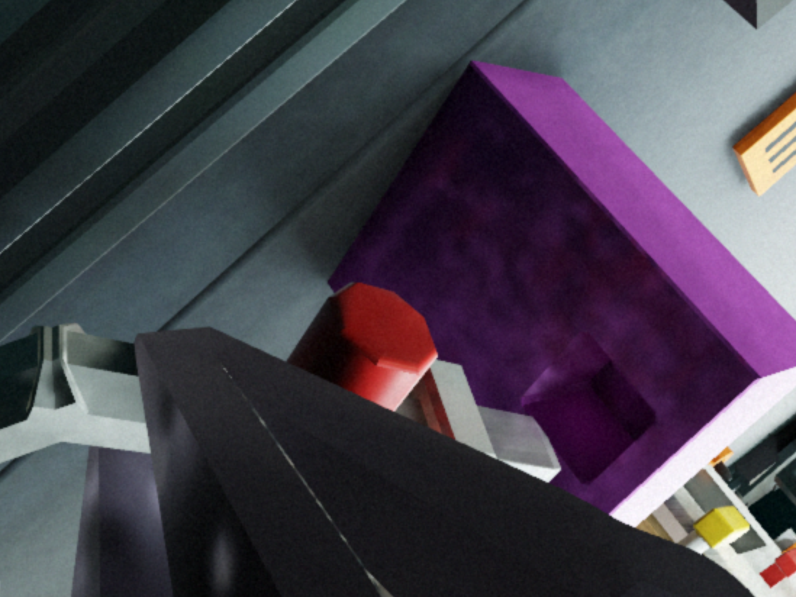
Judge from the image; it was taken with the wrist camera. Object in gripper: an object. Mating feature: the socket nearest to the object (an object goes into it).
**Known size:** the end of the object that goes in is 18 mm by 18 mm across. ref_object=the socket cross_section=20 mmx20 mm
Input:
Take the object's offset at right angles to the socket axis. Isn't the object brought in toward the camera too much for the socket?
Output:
Yes
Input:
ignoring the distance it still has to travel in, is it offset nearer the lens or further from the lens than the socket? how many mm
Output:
nearer the lens, 3.1 mm
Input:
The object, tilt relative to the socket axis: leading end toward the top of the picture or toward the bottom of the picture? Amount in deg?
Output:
21 degrees down
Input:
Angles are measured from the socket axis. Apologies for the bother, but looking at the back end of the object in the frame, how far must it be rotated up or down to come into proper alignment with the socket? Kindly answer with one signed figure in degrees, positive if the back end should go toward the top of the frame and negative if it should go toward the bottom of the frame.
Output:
-21°
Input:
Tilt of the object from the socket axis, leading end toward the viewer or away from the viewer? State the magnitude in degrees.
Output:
9 degrees toward
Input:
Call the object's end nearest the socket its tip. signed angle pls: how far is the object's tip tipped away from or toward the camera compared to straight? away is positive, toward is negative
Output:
-9°
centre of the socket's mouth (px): (584, 408)
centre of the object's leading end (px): (543, 464)
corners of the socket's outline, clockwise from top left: (583, 327), (659, 417), (585, 488), (517, 400)
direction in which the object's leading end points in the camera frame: [0.82, 0.20, 0.53]
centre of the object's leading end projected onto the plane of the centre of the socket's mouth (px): (611, 441)
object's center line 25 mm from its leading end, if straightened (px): (436, 501)
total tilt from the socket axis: 23 degrees
